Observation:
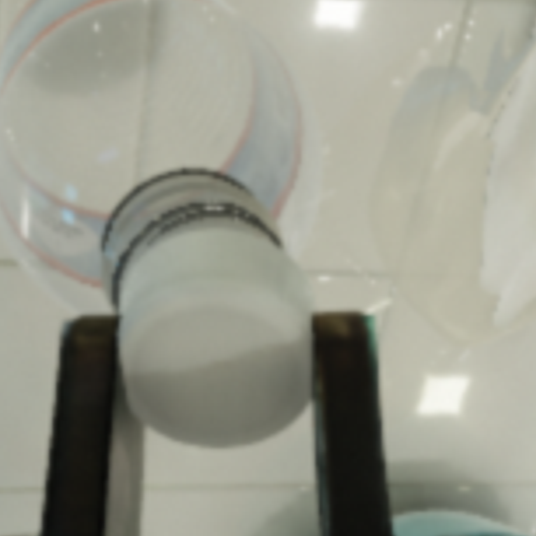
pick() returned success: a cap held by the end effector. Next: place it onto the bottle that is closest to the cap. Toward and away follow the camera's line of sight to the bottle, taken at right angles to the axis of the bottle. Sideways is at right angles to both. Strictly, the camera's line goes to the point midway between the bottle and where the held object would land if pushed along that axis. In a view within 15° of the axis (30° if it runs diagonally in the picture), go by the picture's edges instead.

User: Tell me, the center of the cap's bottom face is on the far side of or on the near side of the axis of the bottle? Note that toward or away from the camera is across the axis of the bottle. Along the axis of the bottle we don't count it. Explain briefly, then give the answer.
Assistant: Leading end at [217, 313], bottle at [207, 303]
Gap along the axis ≈ 5.2 mm
Pushed straight on, it lands at [209, 294]
Its miss has a component of 8.5 px to the near side
Scale that way ≈ 6.16 px/mm
Offset = 8.5 / 6.16 = 1.4 mm
=> near side
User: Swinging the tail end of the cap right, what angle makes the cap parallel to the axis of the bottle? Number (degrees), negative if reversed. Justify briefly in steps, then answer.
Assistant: Leading end at [217, 313]
10 mm back along its center line: [214, 360]
If it were straight, that would be at [234, 355]
The difference has a component of 19.8 px left
At about 8.21 px/mm, that's 19.8 / 8.21 = 2.4 mm
Its tail end leans asin(2.4 / 10) = 14° that way, so its leading end points right
=> 14
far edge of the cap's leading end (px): [245, 387]
